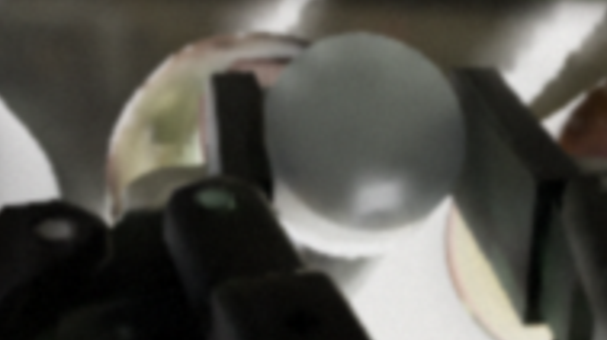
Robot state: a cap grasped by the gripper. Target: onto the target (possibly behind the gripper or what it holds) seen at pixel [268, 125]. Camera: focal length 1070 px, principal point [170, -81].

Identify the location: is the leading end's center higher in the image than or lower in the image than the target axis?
Lower
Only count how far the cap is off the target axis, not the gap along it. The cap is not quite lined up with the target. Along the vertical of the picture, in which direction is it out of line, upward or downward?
Downward
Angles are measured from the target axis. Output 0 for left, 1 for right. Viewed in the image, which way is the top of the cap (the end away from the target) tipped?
1
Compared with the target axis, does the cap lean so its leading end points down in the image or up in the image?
Down
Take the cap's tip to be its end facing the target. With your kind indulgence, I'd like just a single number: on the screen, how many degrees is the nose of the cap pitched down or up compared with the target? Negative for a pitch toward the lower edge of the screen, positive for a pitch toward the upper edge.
-4°
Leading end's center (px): [346, 159]
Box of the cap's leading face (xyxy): [252, 68, 440, 256]
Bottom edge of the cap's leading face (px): [353, 257]
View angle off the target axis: 11°
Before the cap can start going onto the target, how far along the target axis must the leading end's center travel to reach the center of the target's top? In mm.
Unclear when looking along the axis: roughly 0 to 12 mm. A look from the side would help.
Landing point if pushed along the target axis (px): [340, 165]
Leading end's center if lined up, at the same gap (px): [271, 117]
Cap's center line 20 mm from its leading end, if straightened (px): [363, 137]
